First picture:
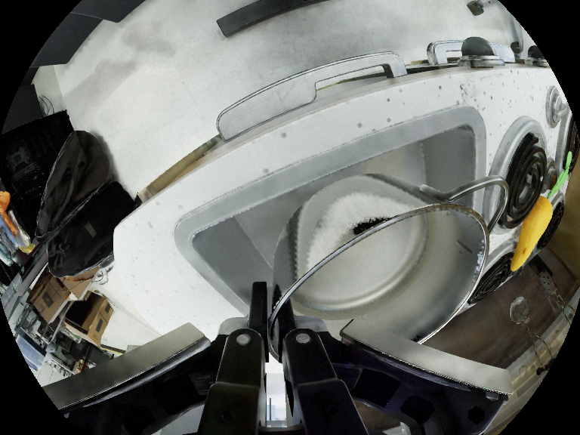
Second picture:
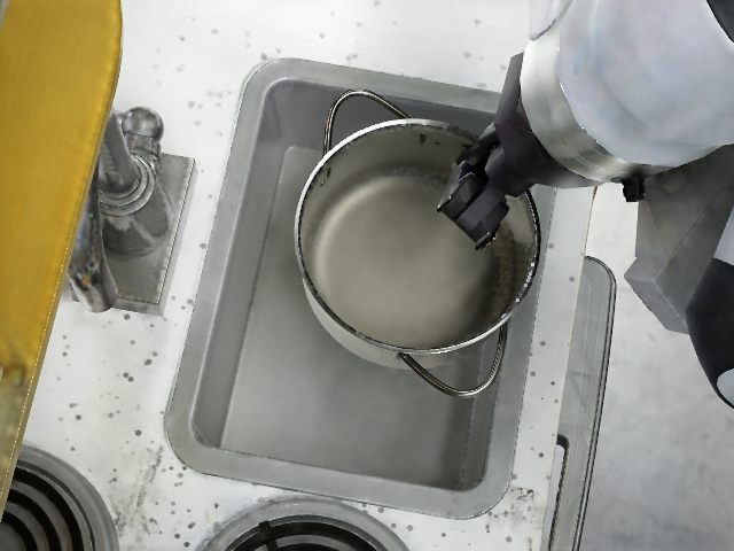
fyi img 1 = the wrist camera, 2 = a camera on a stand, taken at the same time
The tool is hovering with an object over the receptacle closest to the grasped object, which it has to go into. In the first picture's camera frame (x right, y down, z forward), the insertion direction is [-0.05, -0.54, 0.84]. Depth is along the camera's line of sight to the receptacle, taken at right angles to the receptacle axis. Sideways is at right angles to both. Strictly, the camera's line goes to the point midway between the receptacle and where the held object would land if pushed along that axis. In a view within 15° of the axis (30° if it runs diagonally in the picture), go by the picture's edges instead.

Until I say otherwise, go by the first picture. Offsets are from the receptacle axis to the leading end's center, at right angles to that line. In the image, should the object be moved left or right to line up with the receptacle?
Right
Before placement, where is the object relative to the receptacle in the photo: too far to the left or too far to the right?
It's too far to the left.
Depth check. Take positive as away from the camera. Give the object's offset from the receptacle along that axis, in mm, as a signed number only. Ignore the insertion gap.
-20
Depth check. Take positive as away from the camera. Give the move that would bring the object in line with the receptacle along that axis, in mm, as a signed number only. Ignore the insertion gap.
+20
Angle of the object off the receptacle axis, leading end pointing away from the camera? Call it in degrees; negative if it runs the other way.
3
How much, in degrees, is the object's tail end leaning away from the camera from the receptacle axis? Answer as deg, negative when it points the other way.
-3
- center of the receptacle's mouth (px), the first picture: (364, 260)
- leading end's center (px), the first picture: (356, 252)
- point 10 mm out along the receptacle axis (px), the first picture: (368, 269)
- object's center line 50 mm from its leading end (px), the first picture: (387, 306)
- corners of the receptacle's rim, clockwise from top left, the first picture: (183, 238), (474, 121), (461, 264), (280, 334)
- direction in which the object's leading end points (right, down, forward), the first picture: [-0.10, -0.46, 0.88]
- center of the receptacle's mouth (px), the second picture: (371, 275)
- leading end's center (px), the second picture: (408, 269)
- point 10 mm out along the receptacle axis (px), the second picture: (371, 268)
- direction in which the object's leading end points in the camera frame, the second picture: [-0.06, 0.29, 0.95]
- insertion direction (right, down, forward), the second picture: [-0.02, 0.38, 0.93]
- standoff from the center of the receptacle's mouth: 7 mm
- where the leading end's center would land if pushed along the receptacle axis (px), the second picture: (407, 273)
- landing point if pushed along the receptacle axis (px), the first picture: (354, 246)
